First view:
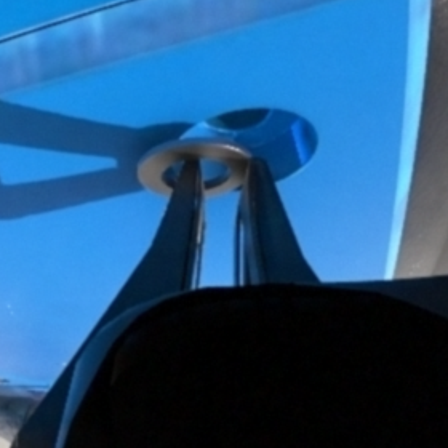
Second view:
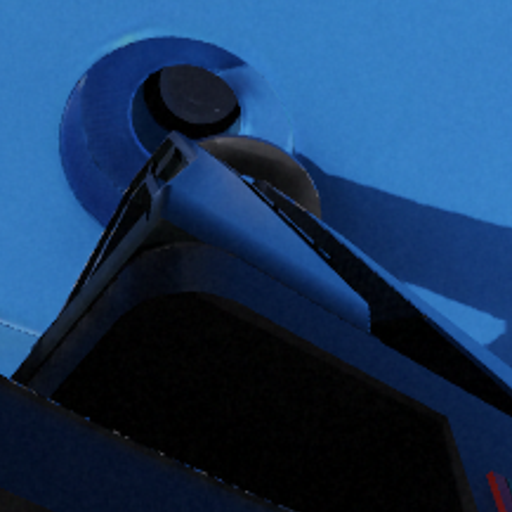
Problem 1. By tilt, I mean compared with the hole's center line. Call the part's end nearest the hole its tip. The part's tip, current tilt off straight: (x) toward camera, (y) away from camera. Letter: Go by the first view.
x
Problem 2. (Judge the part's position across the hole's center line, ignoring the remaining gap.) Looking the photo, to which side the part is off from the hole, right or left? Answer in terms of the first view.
Left
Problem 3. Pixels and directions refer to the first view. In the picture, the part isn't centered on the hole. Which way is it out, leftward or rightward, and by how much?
Leftward, 14 mm
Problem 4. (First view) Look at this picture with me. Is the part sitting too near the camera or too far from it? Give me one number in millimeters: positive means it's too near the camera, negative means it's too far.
+4 mm
